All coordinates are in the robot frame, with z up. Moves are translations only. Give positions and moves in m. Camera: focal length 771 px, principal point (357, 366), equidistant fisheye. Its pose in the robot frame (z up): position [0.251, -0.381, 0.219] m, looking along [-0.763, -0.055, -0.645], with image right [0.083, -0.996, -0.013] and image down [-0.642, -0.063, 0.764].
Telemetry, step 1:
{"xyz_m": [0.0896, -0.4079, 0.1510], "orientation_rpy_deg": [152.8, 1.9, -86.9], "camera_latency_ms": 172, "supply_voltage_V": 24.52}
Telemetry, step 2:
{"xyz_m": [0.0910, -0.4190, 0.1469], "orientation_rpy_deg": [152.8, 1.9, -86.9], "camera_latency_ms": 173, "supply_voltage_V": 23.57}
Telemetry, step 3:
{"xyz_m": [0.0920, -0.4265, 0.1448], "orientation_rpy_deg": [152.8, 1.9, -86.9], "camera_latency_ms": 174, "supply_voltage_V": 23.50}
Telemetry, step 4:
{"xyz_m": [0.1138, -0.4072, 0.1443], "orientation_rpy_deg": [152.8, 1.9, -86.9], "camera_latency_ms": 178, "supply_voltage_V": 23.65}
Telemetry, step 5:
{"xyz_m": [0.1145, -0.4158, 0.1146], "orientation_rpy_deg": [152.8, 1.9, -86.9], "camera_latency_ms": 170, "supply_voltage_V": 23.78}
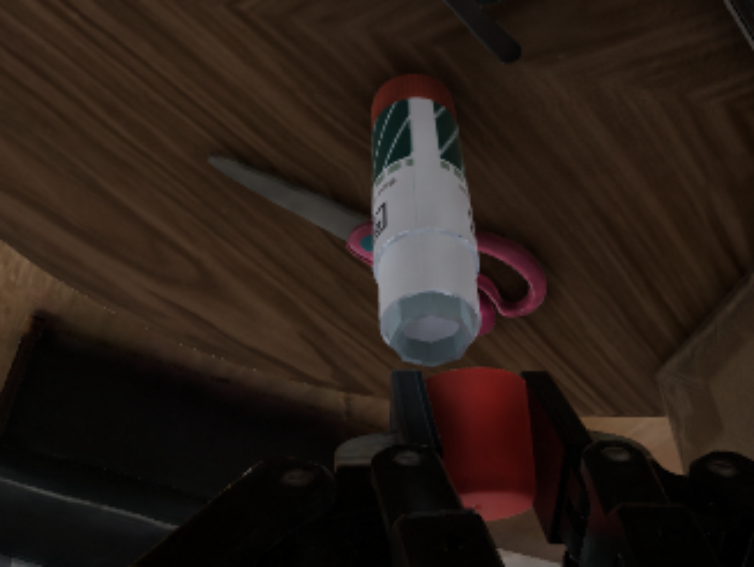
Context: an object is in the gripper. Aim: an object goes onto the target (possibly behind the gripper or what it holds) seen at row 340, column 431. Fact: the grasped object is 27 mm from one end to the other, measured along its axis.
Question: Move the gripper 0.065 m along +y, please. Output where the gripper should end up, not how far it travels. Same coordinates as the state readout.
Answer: [0.1145, -0.3508, 0.1146]

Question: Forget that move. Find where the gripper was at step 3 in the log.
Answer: [0.0920, -0.4265, 0.1448]

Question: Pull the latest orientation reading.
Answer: [152.8, 1.9, -86.9]

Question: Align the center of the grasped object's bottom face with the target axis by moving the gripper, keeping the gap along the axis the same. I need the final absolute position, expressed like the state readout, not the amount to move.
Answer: [0.1192, -0.4070, 0.1146]
